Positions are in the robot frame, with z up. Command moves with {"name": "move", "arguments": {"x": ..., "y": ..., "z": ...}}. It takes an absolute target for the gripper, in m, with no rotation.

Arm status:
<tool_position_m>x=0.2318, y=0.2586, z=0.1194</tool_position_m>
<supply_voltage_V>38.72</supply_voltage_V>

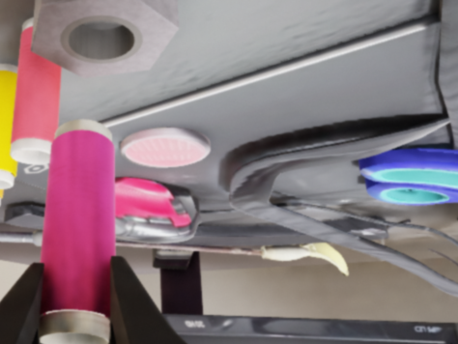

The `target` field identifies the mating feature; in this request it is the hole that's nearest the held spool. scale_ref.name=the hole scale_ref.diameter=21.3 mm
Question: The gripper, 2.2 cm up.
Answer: {"name": "move", "arguments": {"x": 0.2318, "y": 0.2586, "z": 0.1414}}
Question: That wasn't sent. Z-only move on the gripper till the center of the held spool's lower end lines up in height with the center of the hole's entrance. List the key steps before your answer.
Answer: Now at x=0.2318, y=0.2586, z=0.1194
Move by x=0.0000, y=0.0000, z=-0.0326
x: 0.2318 + 0.0000 = 0.2318
y: 0.2586 + 0.0000 = 0.2586
z: 0.1194 - 0.0326 = 0.0868
Final answer: {"name": "move", "arguments": {"x": 0.2318, "y": 0.2586, "z": 0.0868}}
